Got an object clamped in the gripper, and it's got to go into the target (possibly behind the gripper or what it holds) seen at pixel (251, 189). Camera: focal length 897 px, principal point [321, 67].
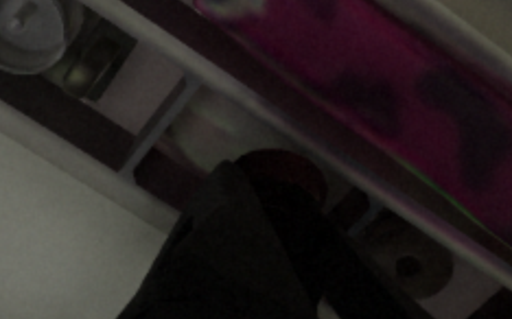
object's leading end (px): [276, 185]
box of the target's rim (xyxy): [125, 82, 378, 284]
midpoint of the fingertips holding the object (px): [259, 210]
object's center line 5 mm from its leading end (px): [273, 203]
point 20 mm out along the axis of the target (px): [237, 250]
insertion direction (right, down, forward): [0.06, -0.45, 0.89]
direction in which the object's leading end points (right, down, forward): [0.09, -0.61, 0.79]
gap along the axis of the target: 5.3 mm
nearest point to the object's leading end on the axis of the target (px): [247, 204]
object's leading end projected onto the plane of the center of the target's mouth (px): [279, 171]
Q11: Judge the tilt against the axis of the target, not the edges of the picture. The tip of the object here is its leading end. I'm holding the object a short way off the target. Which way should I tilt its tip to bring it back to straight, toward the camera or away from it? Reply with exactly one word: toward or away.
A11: away
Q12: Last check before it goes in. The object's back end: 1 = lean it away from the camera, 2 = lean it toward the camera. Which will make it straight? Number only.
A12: 2
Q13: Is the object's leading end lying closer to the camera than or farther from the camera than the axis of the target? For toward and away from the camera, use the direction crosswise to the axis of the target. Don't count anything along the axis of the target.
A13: closer
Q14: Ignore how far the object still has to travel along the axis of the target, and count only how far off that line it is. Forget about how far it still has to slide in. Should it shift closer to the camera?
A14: No
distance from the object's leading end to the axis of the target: 7.7 mm
